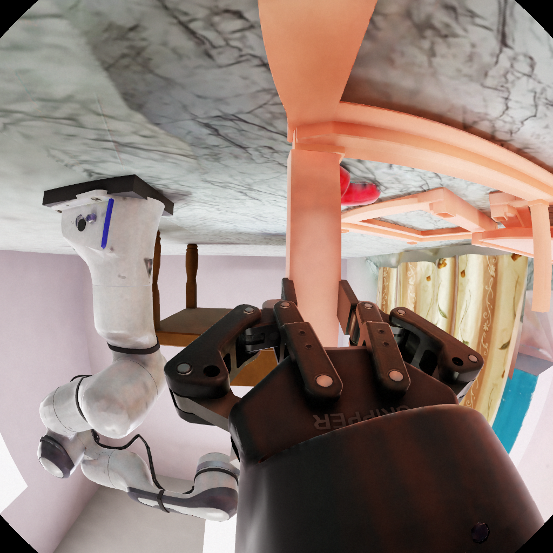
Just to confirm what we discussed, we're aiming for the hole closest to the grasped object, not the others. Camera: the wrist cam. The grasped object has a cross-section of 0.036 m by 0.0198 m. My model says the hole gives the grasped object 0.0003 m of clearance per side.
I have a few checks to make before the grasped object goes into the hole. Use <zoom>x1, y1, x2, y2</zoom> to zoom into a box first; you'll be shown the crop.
<zoom>140, 130, 390, 380</zoom>
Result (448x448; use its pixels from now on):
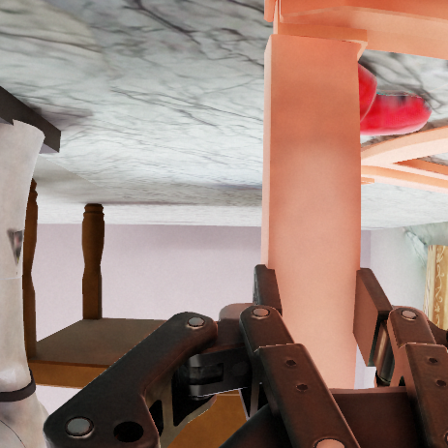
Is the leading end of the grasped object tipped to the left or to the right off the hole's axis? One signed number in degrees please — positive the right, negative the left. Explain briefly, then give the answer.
Leading end at (309, 48)
50 mm back along its center line: (310, 162)
If it were straight, that would be at (310, 162)
The difference has a component of 0.2 px to the right
At about 2.54 px/mm, that's 0.2 / 2.54 = 0.1 mm
Its rear end leans asin(0.1 / 50) = 0° that way
=> 0
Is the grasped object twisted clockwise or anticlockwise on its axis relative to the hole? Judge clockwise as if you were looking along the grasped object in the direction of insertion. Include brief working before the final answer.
Across its leading end, its midline runs from (266, 44) to (350, 53)
Matched to the hole, that would run from (266, 46) to (351, 51)
So it's rolled about 5° clockwise
=> clockwise
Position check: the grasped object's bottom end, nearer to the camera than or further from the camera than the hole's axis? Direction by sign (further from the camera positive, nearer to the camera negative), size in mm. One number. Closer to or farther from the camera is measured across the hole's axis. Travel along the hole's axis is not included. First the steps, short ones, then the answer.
Leading end at (309, 48), hole at (319, 48)
Gap along the axis ≈ 6.7 mm
Pushed straight in, it lands at (309, 34)
Its miss has a component of 14.2 px nearer to the camera
Scale that way ≈ 0.99 px/mm
Offset = 14.2 / 0.99 = 14.3 mm
=> -14.3
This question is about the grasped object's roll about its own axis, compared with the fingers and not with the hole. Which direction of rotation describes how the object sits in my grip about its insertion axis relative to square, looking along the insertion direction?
Clockwise
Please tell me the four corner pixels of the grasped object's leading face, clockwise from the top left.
(270, 33), (358, 43), (344, 62), (263, 54)
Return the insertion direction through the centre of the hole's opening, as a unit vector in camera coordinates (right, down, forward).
[0.02, -1.00, -0.02]
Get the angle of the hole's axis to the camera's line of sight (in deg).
64
